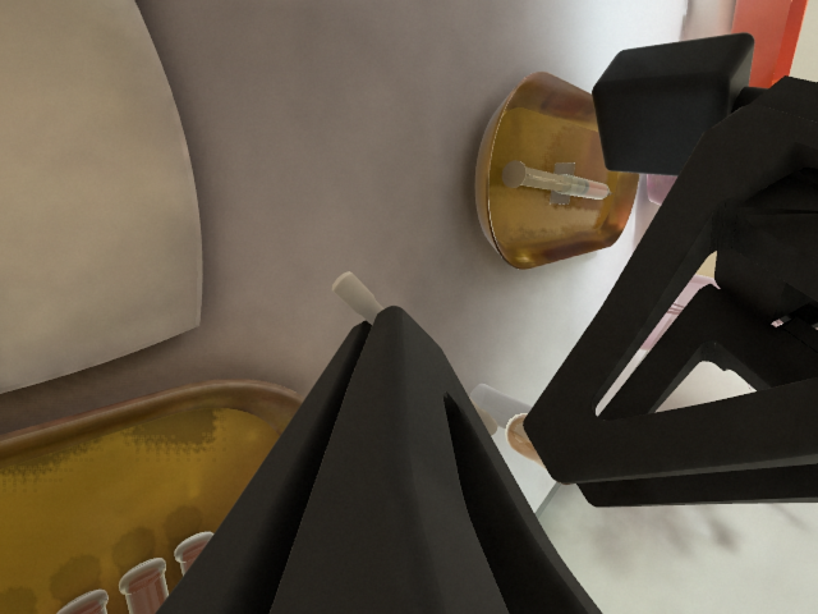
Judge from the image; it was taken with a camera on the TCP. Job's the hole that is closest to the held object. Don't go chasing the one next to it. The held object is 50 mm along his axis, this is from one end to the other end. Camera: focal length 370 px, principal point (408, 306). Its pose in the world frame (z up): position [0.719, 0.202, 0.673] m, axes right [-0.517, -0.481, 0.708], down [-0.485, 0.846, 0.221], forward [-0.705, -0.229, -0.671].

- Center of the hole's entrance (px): (524, 432)
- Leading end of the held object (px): (489, 427)
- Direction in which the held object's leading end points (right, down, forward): [0.54, 0.60, 0.59]
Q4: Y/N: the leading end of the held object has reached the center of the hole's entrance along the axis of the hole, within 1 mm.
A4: No
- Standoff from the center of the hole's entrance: 10 mm
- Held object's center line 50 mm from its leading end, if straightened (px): (330, 320)
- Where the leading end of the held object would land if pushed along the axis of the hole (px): (506, 439)
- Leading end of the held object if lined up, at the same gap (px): (508, 420)
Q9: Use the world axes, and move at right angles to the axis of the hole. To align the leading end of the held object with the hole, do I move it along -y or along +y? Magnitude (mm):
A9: -y, 3 mm
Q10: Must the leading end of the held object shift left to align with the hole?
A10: No
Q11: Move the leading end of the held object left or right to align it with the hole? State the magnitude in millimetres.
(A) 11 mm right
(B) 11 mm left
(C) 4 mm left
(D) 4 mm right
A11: D
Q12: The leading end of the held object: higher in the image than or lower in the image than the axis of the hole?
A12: Lower
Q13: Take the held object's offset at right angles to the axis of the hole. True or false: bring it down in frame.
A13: False
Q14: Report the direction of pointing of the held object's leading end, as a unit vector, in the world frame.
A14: [-0.99, 0.11, 0.12]
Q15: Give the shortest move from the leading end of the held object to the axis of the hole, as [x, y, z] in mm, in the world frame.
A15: [0.2, -3.2, 3.2]
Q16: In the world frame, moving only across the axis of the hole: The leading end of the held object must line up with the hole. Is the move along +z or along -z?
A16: +z
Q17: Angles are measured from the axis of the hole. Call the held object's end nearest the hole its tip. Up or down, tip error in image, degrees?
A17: Down 7.5°
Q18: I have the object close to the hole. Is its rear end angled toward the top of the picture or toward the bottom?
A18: Top
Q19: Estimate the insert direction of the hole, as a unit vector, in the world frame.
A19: [-1.00, 0.00, 0.06]
